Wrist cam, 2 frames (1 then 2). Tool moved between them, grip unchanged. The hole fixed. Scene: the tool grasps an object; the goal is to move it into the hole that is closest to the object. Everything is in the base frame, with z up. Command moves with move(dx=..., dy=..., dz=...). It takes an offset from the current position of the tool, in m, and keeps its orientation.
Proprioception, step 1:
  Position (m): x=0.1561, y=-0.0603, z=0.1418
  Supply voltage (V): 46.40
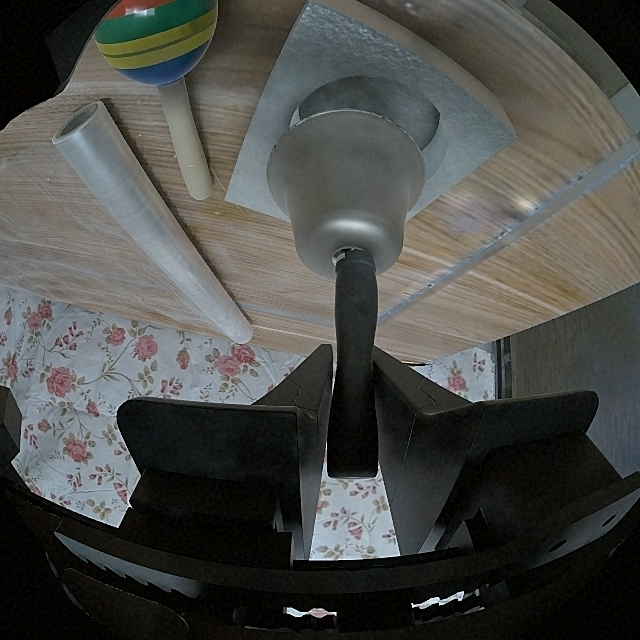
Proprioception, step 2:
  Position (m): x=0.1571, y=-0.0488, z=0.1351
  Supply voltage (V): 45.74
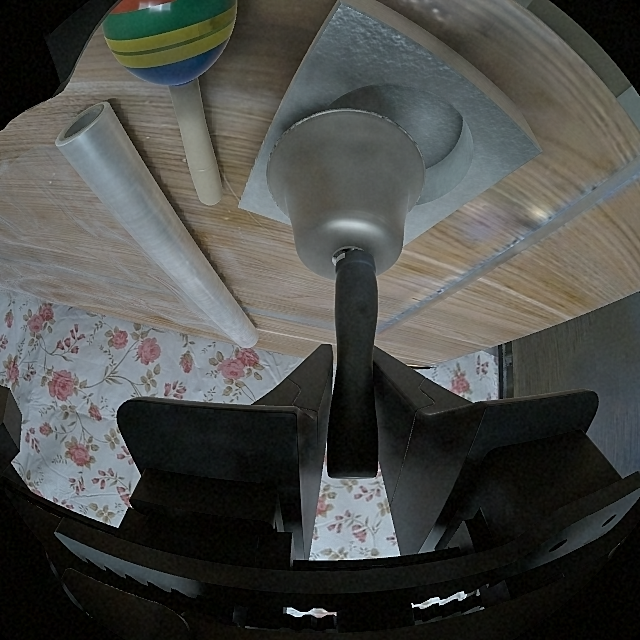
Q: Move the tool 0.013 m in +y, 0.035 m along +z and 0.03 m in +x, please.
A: move(dx=0.0300, dy=0.0130, dz=0.0350)

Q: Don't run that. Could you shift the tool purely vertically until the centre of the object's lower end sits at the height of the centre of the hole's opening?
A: move(dx=0.0000, dy=0.0000, dz=-0.0083)
